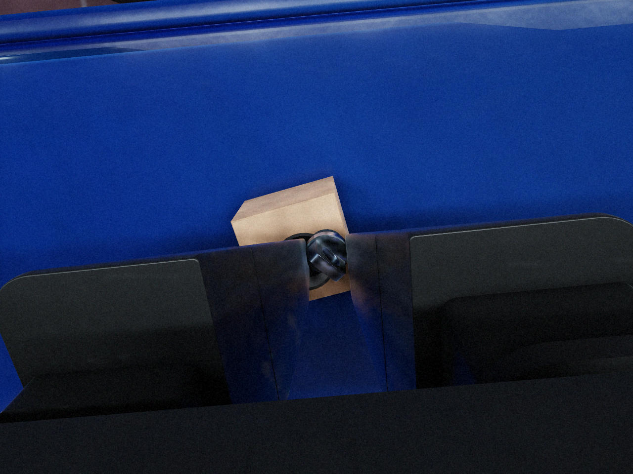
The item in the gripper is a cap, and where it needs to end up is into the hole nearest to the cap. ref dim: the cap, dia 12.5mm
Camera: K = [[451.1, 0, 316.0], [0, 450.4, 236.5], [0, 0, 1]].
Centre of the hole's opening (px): (304, 262)
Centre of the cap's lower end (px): (326, 244)
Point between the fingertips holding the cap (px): (330, 248)
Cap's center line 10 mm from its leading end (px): (327, 261)
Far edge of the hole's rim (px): (304, 287)
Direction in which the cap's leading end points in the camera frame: [0.00, -0.47, 0.88]
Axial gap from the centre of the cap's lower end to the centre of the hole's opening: 2.0 mm
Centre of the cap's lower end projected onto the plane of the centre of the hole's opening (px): (326, 241)
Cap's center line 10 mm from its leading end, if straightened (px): (326, 256)
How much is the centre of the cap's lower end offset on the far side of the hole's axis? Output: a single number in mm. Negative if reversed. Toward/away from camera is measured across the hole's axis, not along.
-6.8
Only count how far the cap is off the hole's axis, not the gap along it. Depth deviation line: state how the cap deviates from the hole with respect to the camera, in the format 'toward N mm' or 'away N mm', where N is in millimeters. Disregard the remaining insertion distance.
toward 6.8 mm
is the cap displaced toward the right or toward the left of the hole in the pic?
toward the right
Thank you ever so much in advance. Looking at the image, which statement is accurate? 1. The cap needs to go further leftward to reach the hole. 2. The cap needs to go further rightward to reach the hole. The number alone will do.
1
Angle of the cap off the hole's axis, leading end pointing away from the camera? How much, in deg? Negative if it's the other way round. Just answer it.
-9.7
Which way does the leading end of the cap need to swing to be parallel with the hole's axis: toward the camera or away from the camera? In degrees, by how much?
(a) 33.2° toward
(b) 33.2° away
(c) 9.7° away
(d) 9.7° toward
c
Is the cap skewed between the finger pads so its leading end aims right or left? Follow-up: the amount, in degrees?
Left, 0.1°
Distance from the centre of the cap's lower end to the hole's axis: 9.2 mm
